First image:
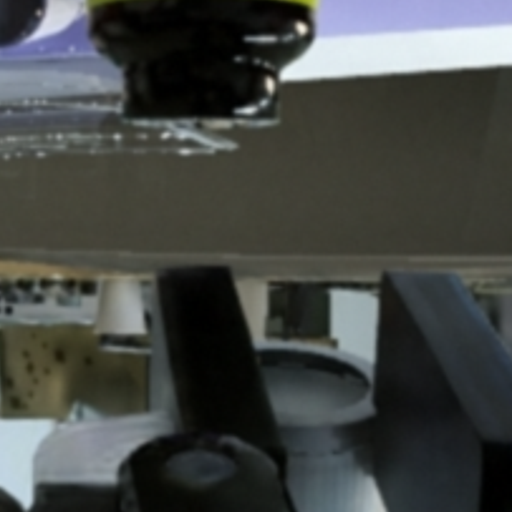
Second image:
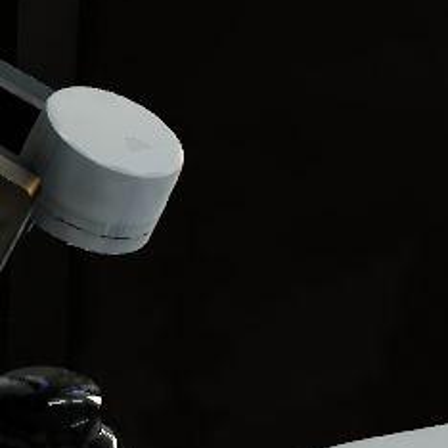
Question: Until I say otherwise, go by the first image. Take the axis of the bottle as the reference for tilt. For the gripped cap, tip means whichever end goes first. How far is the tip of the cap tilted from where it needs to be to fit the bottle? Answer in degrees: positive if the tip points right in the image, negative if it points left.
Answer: +2°
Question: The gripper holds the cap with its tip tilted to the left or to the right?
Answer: The tip is tilted to the right.
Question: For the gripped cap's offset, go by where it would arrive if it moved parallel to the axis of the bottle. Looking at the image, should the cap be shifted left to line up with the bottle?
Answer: Yes
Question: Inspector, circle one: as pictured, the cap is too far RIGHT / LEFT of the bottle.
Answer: Right
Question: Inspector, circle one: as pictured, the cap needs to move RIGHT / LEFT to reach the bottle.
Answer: Left
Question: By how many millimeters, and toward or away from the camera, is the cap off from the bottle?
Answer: 2.8 mm away from the camera.
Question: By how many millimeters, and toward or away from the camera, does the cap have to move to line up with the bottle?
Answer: 2.8 mm toward the camera.
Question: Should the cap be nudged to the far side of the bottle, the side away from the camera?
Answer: No
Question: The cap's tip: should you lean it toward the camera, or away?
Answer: away
